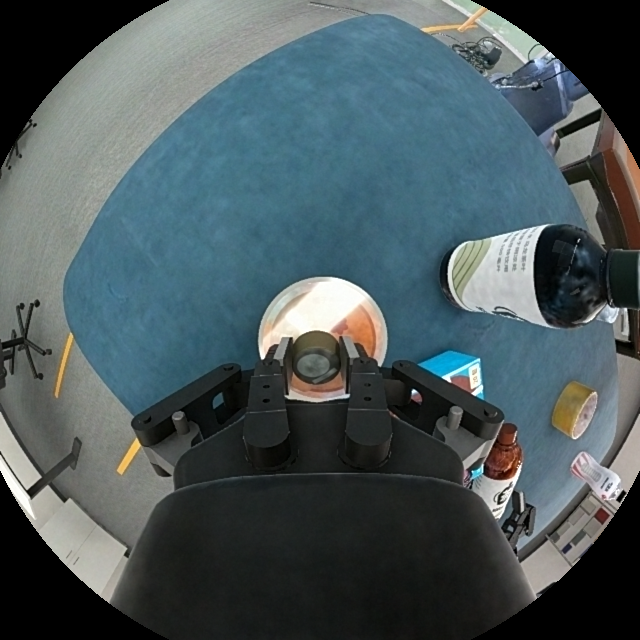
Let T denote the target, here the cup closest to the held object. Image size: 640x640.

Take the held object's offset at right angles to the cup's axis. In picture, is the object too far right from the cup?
No

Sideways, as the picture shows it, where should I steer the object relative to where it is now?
Further right

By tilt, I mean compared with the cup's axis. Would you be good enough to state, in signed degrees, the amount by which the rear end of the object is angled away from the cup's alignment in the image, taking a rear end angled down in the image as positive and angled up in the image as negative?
+20°

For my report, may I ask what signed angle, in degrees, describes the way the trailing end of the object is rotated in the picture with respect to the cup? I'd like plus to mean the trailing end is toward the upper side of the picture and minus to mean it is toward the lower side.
-20°

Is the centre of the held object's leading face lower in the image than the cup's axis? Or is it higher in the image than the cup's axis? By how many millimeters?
Higher, 0.1 mm
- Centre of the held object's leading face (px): (316, 350)
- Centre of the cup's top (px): (322, 346)
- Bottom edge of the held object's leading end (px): (316, 368)
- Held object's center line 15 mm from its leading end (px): (316, 364)
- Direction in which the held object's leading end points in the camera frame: [-0.03, -0.48, 0.88]

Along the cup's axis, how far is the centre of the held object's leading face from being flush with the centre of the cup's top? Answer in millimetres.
Unclear from nearly end-on: about 5 to 23 mm. A look from the side would settle it.
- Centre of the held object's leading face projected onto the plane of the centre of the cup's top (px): (315, 345)
